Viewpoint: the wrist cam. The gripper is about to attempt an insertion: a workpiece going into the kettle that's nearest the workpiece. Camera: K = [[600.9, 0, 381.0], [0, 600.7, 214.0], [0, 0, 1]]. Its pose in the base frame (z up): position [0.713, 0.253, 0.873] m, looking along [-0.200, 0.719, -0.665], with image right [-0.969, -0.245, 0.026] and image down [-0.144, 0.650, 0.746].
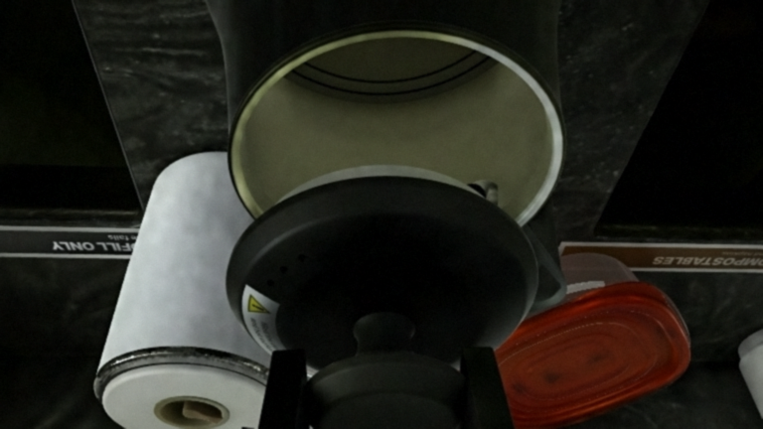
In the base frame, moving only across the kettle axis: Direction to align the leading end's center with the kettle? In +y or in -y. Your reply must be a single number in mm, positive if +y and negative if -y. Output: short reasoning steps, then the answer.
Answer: Move right ≈ 5.0 mm, along [-0.96, -0.28, 0.00]
Move away from the camera ≈ -27.9 mm, along [-0.28, 0.96, 0.00]
y: 5.0 × -0.28 + -27.9 × 0.96 = -28.2 mm
Final answer: -28.2
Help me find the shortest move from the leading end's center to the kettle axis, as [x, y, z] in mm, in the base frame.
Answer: [3.1, -28.1, 0.0]
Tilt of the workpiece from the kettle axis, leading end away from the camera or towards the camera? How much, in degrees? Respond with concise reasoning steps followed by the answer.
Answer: If it were straight, the workpiece would be seen about 53° from end-on
It's seen about 49° from end-on
Its rear end leans 53 - 49 = 4° towards the camera, so its leading end points away from the camera
Final answer: 4 degrees away
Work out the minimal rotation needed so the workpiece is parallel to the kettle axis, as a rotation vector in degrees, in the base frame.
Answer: [-3, -1, 0]
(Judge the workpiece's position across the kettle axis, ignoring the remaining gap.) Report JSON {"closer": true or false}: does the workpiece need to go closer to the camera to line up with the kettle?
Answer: {"closer": true}
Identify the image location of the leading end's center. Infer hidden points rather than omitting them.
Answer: (381,259)
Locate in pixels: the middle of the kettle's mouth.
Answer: (396,175)
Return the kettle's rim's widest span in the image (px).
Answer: 314
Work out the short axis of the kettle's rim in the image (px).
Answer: 228
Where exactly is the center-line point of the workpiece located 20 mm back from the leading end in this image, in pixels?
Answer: (383,320)
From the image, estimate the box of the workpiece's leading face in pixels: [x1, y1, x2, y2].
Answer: [253, 164, 508, 331]
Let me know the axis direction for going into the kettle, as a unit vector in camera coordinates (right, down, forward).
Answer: [-0.03, -0.75, 0.67]
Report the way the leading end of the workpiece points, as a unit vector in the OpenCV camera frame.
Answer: [-0.03, -0.71, 0.71]
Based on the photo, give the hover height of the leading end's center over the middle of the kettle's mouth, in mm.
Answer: 4.2
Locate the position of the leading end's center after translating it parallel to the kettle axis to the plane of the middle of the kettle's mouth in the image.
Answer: (381,247)
